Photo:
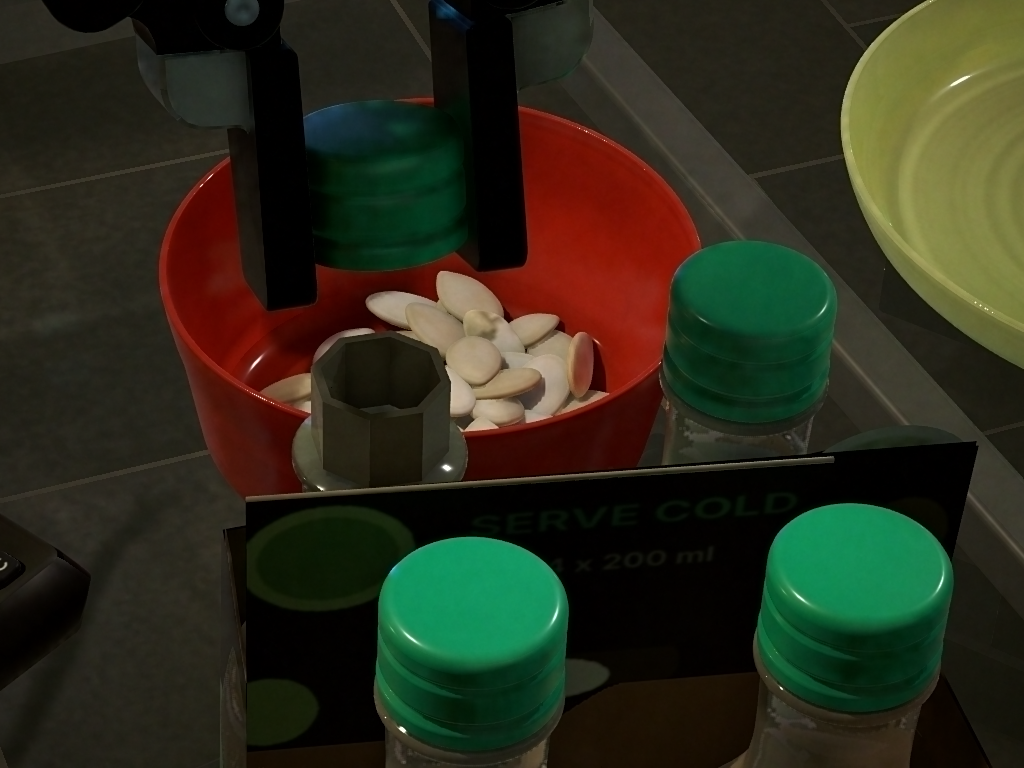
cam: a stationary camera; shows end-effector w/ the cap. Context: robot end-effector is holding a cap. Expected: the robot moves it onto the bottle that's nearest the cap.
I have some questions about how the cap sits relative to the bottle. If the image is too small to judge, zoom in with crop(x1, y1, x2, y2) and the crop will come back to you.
crop(60, 0, 590, 530)
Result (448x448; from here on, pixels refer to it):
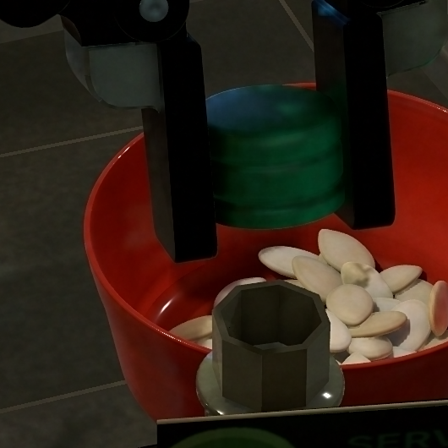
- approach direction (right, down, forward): [-0.04, 0.76, 0.64]
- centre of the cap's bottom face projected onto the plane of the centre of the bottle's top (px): (268, 302)
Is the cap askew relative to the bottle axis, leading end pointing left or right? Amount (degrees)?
right, 4.9°
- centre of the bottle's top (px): (271, 316)
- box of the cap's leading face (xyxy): [194, 172, 346, 232]
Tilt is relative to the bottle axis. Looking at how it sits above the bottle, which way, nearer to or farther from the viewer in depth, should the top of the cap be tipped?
Toward the viewer
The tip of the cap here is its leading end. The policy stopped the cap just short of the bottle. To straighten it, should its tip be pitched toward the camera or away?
Its tip should be pitched away from the camera.
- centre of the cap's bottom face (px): (270, 201)
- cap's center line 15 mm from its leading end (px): (264, 118)
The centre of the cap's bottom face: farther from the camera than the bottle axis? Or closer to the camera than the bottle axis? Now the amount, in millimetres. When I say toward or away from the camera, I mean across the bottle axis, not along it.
farther, 3.8 mm
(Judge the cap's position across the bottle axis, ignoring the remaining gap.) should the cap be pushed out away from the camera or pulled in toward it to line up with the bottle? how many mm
pulled in toward the camera, 3.8 mm
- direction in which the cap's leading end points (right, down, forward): [0.05, 0.90, 0.43]
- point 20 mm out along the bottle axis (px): (272, 225)
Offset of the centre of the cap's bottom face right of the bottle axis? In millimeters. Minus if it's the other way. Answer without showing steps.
-0.4
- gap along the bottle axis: 22.2 mm
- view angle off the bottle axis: 50.0°
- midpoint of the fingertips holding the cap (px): (270, 225)
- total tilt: 15.4°
